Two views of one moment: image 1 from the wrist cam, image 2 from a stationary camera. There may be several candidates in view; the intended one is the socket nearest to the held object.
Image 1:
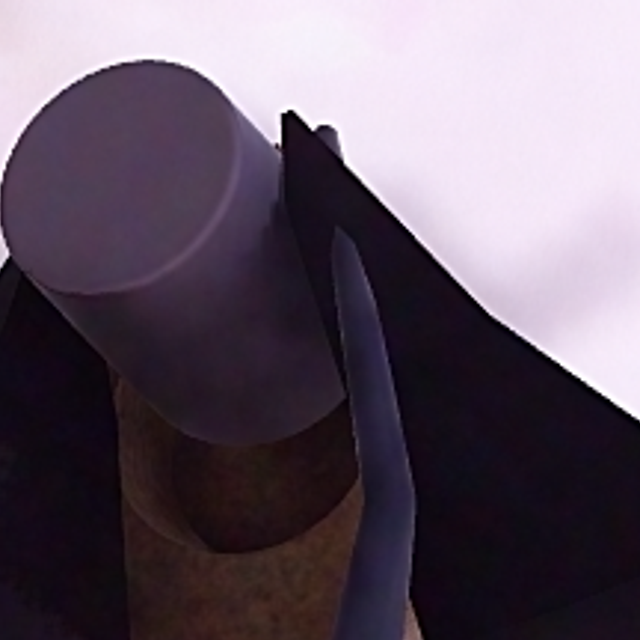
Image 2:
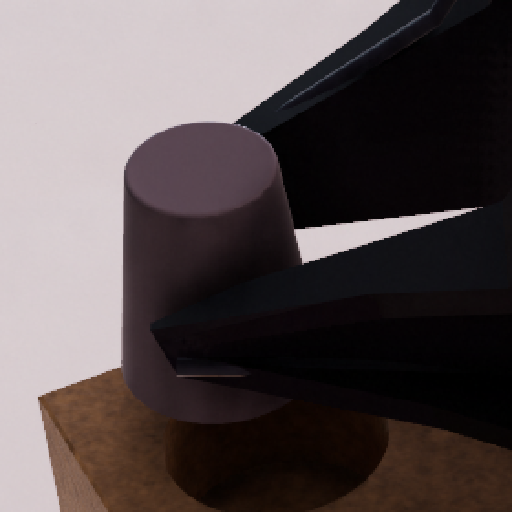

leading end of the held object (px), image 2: (221, 355)
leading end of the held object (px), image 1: (249, 316)
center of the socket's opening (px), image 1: (237, 415)
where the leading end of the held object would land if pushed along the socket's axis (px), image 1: (278, 347)
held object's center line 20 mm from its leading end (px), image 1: (181, 244)
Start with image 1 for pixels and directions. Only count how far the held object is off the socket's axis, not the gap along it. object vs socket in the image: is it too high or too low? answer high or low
high
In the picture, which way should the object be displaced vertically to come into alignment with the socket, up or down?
Down
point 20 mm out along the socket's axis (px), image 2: (261, 333)
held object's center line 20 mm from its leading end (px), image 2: (209, 249)
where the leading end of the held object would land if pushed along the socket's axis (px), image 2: (229, 410)
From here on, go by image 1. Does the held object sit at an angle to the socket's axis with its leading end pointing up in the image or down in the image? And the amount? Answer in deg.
1.5° up
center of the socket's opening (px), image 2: (275, 437)
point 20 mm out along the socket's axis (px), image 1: (171, 363)
